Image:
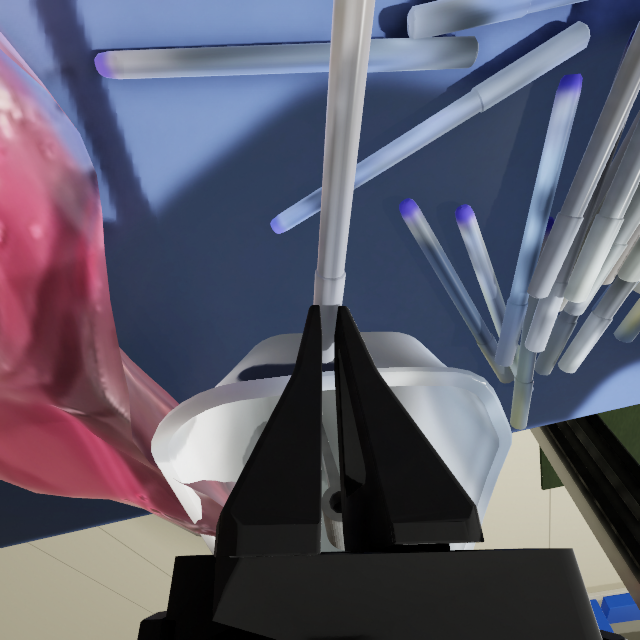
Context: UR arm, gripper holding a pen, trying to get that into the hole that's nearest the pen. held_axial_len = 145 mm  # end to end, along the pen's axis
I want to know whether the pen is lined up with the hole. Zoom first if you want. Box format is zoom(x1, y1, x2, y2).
zoom(190, 230, 520, 560)
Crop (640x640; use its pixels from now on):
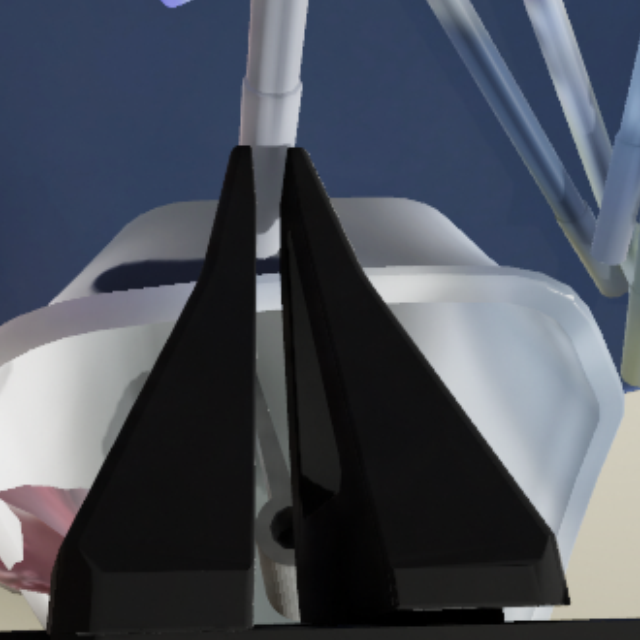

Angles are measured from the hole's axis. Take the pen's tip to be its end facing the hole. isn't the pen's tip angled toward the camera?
no

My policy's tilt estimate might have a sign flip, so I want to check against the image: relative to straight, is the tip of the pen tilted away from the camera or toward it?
The tip is tilted away from the camera.

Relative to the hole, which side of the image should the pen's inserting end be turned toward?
Right

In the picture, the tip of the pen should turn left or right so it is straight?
right

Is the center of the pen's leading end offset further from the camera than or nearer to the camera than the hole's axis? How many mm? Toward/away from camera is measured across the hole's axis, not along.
Further, 2 mm

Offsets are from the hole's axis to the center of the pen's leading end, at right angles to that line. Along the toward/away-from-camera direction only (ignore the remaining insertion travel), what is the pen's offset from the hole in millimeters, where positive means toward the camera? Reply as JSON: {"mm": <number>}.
{"mm": -2}

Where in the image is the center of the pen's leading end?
[258, 246]

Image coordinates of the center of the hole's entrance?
[292, 527]

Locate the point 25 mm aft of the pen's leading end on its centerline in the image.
[265, 156]

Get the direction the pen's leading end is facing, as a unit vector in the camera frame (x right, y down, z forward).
[-0.05, 0.76, 0.65]

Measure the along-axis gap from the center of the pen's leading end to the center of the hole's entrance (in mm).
109 mm

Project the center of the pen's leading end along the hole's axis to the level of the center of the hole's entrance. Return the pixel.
[292, 519]
